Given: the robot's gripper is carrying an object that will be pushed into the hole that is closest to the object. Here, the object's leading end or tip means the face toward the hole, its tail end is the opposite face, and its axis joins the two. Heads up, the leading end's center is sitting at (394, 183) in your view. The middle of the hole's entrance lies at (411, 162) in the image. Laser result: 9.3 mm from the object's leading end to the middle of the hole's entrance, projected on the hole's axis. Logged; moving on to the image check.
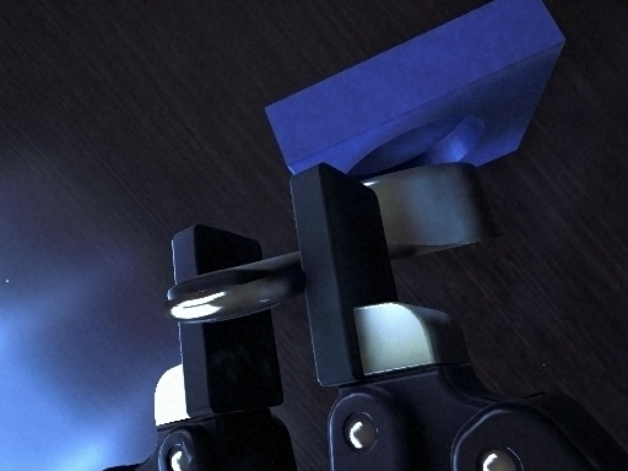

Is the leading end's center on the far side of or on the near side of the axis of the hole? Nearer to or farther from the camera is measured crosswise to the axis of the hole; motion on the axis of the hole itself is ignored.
near side

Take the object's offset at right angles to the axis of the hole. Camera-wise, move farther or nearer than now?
Farther

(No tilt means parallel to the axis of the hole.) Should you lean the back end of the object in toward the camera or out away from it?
toward

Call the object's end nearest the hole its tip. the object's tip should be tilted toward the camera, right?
no

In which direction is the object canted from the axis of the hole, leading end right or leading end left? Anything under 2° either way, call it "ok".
right

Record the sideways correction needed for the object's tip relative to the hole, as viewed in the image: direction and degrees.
Left, 12°
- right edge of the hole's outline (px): (484, 127)
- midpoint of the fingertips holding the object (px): (272, 213)
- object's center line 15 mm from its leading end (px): (404, 227)
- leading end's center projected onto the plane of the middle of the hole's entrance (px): (383, 159)
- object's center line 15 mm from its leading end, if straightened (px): (412, 223)
